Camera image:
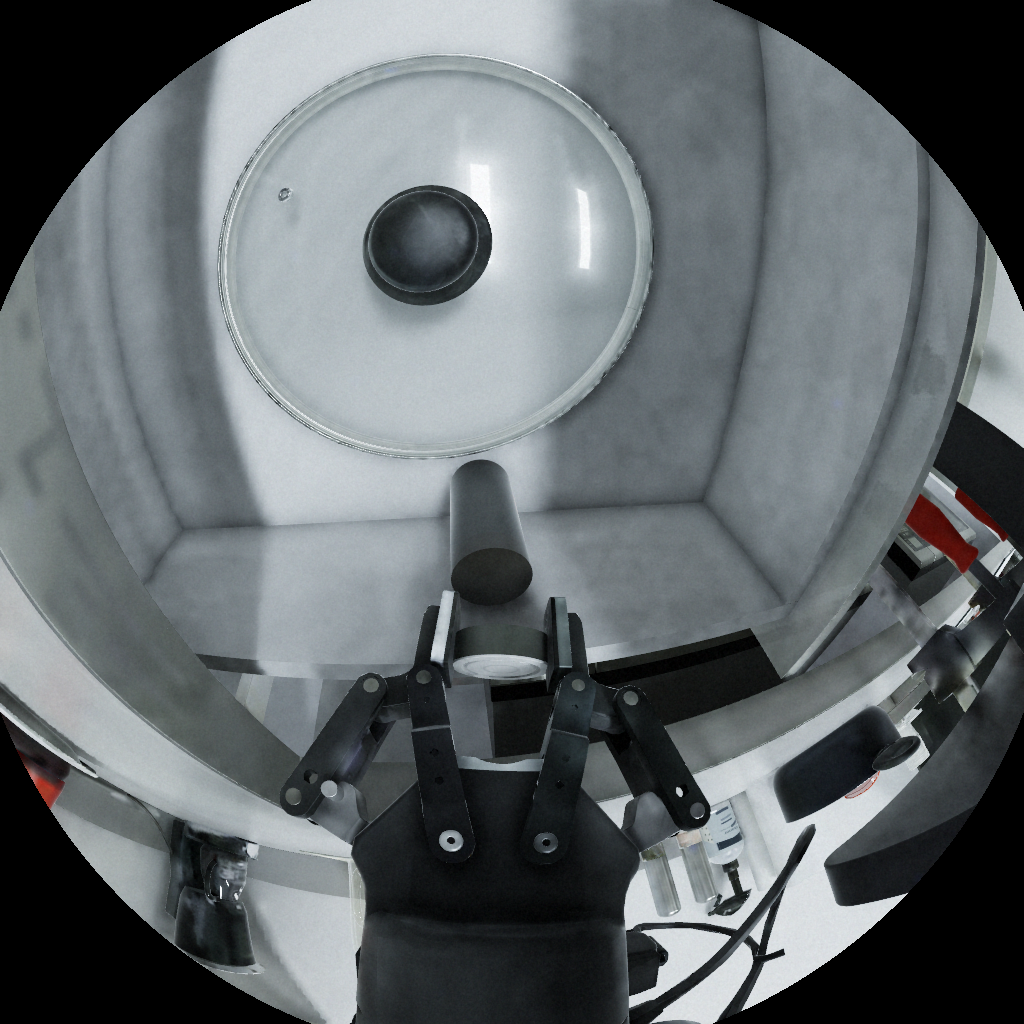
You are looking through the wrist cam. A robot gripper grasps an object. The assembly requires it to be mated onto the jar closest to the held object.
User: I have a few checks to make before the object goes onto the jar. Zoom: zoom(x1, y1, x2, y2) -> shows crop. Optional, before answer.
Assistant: zoom(380, 490, 600, 710)
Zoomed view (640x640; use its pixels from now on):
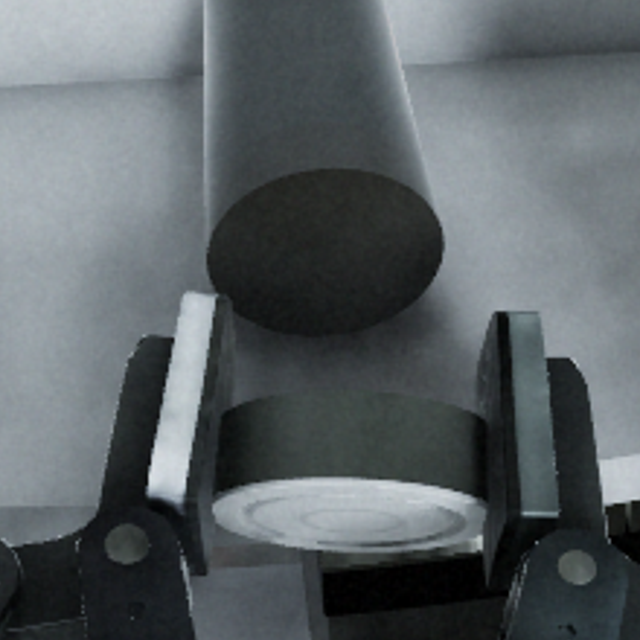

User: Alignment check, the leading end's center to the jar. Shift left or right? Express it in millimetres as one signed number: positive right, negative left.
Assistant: -0.4

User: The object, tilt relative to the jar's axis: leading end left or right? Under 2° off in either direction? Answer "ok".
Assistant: Right

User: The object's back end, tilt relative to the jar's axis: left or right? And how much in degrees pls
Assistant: 9.7° left

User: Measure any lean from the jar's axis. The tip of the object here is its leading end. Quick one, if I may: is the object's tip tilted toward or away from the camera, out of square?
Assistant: Toward

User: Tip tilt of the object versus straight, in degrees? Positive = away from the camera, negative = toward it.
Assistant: -16.6°
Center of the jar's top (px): (326, 258)
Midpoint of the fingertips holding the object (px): (359, 327)
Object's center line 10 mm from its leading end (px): (352, 503)
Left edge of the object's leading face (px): (216, 433)
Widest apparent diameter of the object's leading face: 279 px
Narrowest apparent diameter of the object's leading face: 85 px
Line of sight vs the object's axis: 72.2°
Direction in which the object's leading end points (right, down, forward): [0.02, -0.80, 0.61]
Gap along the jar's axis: 37.2 mm
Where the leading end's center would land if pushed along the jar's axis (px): (328, 258)
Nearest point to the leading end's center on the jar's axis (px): (352, 438)
